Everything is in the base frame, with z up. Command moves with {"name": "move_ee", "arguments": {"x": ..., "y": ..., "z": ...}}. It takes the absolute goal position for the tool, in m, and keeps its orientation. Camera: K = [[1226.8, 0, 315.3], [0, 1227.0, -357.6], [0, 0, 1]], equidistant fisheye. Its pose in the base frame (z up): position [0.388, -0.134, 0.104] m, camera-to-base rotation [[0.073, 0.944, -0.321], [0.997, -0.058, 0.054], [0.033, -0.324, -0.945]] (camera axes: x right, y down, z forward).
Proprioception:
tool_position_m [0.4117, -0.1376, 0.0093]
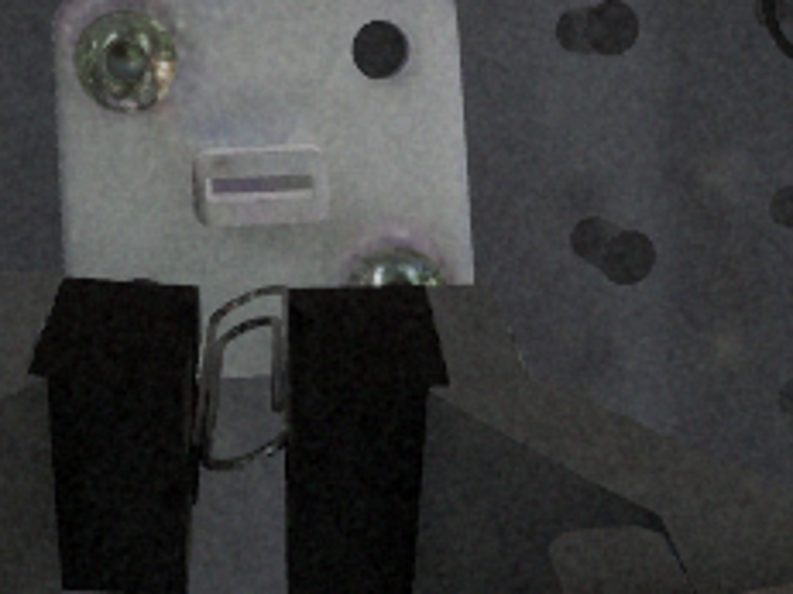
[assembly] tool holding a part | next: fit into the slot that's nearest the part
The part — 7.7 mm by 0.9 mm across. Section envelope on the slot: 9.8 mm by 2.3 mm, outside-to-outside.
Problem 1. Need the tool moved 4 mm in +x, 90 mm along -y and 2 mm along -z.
{"name": "move_ee", "arguments": {"x": 0.4157, "y": -0.2276, "z": 0.0073}}

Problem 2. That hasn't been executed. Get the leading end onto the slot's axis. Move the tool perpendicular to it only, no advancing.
{"name": "move_ee", "arguments": {"x": 0.4027, "y": -0.1362, "z": 0.0093}}
